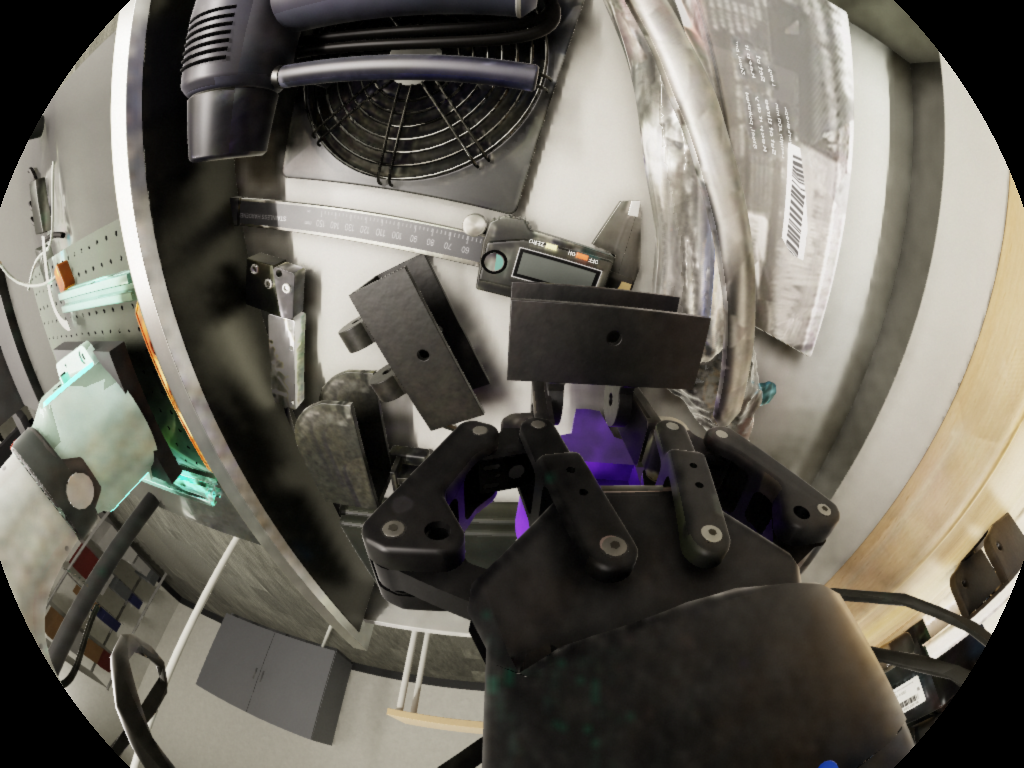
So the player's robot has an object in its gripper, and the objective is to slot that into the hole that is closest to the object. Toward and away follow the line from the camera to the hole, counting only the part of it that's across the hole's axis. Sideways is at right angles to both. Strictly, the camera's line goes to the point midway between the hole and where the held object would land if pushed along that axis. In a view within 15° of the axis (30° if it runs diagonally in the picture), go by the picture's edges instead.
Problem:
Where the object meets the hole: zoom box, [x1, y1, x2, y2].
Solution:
[420, 210, 760, 550]
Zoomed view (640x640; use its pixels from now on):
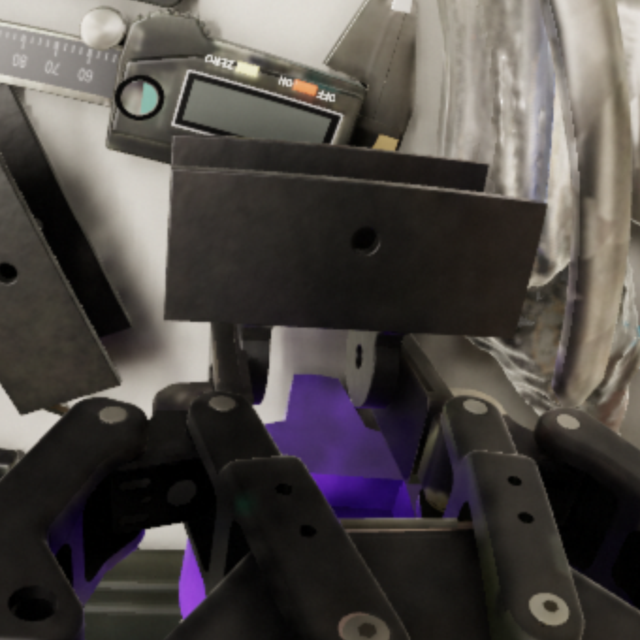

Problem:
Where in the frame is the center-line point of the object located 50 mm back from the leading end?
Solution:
(335, 196)

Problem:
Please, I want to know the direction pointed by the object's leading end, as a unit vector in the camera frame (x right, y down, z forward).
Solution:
[-0.06, 0.89, 0.45]

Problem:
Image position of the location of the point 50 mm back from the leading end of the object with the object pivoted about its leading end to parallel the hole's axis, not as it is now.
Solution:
(350, 204)

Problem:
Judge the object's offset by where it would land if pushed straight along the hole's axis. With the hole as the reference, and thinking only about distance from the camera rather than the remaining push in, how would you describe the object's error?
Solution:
Further from the camera than the target

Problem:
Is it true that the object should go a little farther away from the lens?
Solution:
No

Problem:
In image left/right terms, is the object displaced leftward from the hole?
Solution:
Yes

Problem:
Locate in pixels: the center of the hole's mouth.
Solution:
(344, 510)

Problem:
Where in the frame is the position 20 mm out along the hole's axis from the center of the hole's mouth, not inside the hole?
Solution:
(365, 450)

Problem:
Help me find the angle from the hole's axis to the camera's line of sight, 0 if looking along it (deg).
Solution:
47°

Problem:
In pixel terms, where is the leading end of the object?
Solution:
(304, 398)

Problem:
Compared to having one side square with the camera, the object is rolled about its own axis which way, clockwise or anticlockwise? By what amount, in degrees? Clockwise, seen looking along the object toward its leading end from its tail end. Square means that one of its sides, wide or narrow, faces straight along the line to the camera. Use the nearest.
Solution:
anticlockwise, 14°

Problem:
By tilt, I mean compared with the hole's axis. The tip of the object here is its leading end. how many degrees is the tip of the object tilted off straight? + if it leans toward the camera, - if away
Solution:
+3°

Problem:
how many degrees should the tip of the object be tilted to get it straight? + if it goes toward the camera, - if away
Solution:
-3°

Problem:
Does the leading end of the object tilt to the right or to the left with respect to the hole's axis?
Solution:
right

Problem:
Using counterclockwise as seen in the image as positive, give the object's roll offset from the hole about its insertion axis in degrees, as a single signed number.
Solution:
2

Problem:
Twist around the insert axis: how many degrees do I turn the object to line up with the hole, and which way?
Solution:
2°, clockwise

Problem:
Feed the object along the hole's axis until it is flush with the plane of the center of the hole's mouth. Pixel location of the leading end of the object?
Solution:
(285, 467)
